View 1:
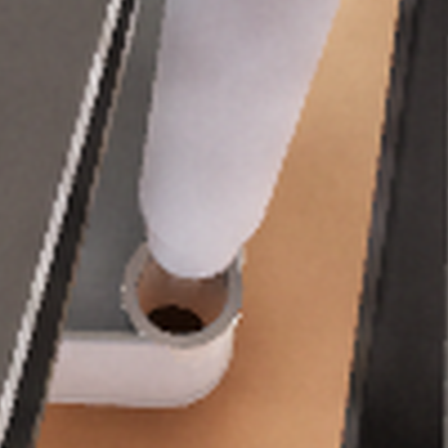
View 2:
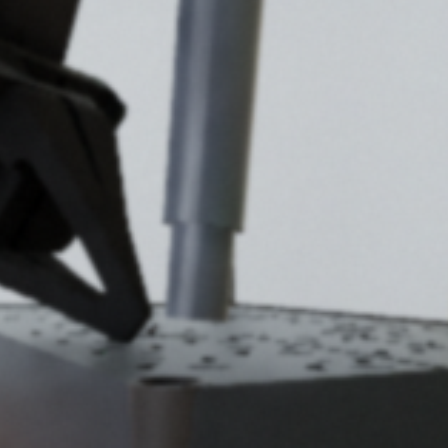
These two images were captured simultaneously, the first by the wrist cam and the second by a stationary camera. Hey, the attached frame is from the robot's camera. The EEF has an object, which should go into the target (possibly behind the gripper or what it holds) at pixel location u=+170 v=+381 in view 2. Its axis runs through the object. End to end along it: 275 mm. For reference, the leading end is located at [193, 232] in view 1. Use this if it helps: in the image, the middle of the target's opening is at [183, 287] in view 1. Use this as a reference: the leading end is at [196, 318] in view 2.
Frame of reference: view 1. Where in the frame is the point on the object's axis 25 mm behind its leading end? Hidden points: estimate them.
[207, 176]
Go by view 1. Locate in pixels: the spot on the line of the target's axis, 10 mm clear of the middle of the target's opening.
[185, 275]
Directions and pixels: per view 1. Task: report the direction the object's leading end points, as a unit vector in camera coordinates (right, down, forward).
[-0.10, 0.40, 0.91]
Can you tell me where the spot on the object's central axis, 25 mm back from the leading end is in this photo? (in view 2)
[206, 191]
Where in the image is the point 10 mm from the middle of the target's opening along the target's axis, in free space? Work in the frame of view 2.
[169, 331]
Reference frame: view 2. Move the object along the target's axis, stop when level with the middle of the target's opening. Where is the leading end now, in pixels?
[196, 379]
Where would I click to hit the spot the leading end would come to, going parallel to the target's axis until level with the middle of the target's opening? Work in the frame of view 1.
[190, 248]
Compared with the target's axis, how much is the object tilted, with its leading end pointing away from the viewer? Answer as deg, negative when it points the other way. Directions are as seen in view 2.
-1
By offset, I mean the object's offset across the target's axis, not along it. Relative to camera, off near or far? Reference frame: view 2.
Far
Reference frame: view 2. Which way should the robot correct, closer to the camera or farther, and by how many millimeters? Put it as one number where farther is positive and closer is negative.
-1.5 mm
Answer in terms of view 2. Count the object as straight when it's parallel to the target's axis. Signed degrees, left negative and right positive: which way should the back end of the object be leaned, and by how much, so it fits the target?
-5°
